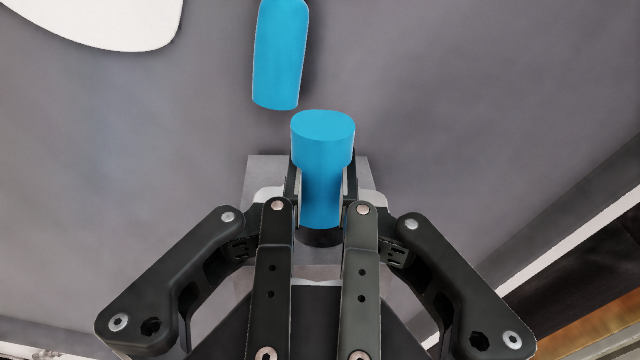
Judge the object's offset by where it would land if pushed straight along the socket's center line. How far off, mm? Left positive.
2.0 mm

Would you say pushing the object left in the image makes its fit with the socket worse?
Yes

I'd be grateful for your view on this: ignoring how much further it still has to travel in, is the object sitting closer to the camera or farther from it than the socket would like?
farther

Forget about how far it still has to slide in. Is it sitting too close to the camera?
No

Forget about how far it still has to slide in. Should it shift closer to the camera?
Yes

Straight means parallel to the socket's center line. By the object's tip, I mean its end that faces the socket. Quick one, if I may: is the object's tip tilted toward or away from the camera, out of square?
Away

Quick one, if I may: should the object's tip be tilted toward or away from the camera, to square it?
Toward

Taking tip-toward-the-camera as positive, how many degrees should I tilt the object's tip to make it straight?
4 degrees
